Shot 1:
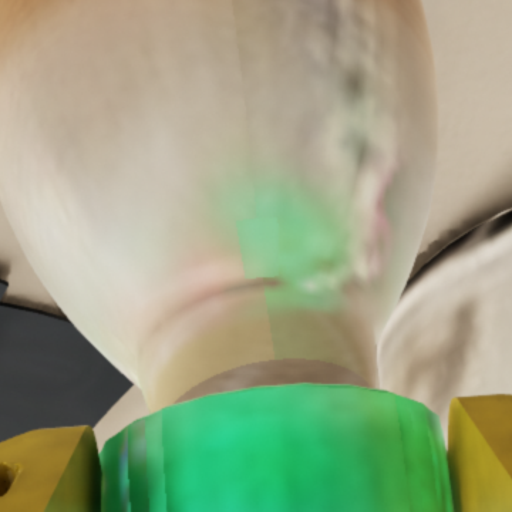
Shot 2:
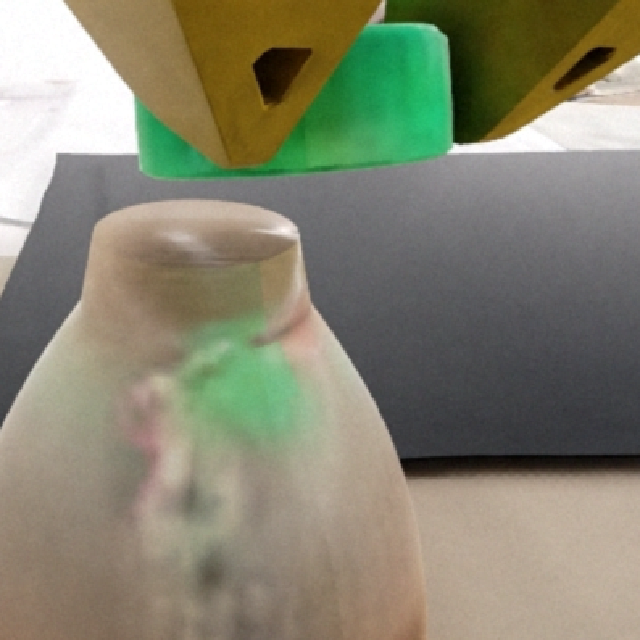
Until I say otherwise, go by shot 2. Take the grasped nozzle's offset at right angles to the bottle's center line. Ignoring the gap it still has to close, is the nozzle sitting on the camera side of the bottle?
Yes
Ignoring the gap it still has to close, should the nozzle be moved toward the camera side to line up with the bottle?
No
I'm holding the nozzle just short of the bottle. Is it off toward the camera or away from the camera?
It's off toward the camera.
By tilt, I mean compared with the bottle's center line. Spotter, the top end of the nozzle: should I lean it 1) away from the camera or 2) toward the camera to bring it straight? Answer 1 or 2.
2
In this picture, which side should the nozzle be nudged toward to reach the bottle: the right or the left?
It should be nudged toward the left.
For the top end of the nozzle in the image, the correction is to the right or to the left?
right
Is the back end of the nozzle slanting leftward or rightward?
It slants leftward.
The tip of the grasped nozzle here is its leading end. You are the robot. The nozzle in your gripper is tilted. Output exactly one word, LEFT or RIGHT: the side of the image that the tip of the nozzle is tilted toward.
RIGHT
